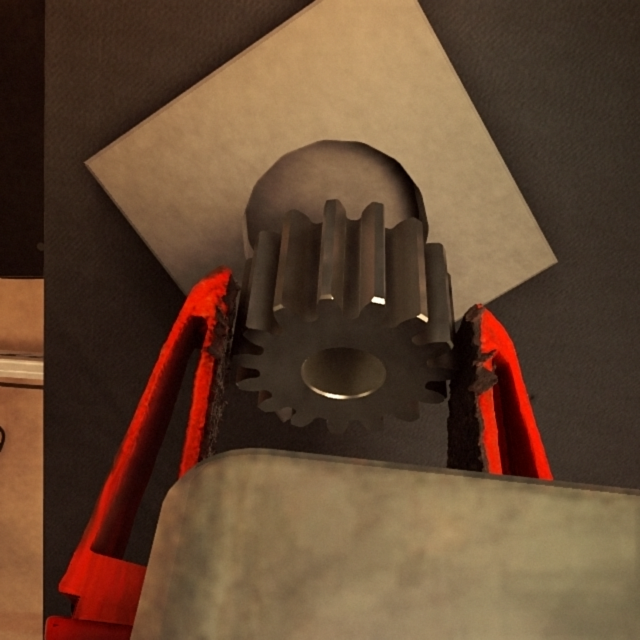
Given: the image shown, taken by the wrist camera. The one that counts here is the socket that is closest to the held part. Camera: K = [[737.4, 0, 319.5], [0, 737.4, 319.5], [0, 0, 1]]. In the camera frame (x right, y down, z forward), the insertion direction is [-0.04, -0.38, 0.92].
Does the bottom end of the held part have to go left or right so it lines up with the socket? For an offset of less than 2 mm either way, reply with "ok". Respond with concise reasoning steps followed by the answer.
Leading end at (347, 276), socket at (335, 234)
Gap along the axis ≈ 34.6 mm
Pushed straight in, it lands at (337, 231)
Its miss has a component of 2.4 px right
Scale that way ≈ 3.97 px/mm
Offset = 2.4 / 3.97 = 0.6 mm
=> ok
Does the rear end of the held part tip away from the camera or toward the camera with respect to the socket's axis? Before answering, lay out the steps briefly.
Leading end at (347, 276)
20 mm back along its center line: (344, 351)
If it were straight, that would be at (354, 312)
The difference has a component of 41.5 px away from the camera
At about 4.89 px/mm, that's 41.5 / 4.89 = 8.5 mm
Its rear end leans asin(8.5 / 20) = 25° that way, so its leading end points toward the camera
=> Away
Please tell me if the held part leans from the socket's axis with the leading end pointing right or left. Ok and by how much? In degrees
Right, 10°
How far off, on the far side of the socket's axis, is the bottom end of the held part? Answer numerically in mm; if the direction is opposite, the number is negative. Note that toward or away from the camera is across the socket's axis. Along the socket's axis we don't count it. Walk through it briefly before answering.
Leading end at (347, 276), socket at (335, 234)
Gap along the axis ≈ 34.6 mm
Pushed straight in, it lands at (337, 231)
Its miss has a component of 2.0 px toward the camera
Scale that way ≈ 3.84 px/mm
Offset = 2.0 / 3.84 = 0.5 mm
=> -0.5
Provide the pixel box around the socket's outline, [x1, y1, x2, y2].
[242, 140, 427, 320]
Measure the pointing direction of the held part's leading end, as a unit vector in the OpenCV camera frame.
[0.05, -0.76, 0.65]
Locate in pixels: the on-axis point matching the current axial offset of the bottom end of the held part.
(344, 279)
